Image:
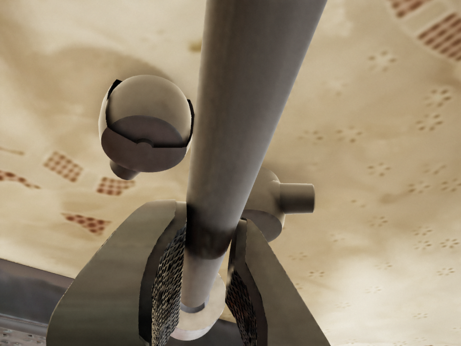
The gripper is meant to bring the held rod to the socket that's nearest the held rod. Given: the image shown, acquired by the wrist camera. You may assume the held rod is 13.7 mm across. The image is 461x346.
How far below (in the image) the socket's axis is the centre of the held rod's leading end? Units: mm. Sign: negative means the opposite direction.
2.5
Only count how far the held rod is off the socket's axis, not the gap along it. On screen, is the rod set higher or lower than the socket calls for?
lower
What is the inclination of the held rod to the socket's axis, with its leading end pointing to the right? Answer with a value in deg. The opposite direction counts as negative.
1
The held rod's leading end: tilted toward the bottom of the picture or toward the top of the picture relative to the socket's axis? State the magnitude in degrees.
1 degree down
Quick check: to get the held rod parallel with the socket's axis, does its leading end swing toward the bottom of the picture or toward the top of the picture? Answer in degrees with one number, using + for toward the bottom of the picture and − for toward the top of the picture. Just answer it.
-1
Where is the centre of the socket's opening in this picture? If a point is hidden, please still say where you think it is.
(191, 294)
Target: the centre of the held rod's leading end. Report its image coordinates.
(192, 292)
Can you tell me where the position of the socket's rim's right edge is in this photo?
(209, 295)
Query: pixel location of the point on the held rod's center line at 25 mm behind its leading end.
(195, 280)
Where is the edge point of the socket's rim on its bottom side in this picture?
(191, 313)
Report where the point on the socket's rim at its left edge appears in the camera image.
(173, 294)
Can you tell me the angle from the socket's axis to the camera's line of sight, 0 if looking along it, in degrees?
10
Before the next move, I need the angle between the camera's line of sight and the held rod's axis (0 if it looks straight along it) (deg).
11
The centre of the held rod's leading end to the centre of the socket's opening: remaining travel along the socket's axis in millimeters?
Unclear when looking along the axis: roughly 0 to 26 mm. A side view would help.
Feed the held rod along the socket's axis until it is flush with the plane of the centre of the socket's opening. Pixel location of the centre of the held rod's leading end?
(190, 300)
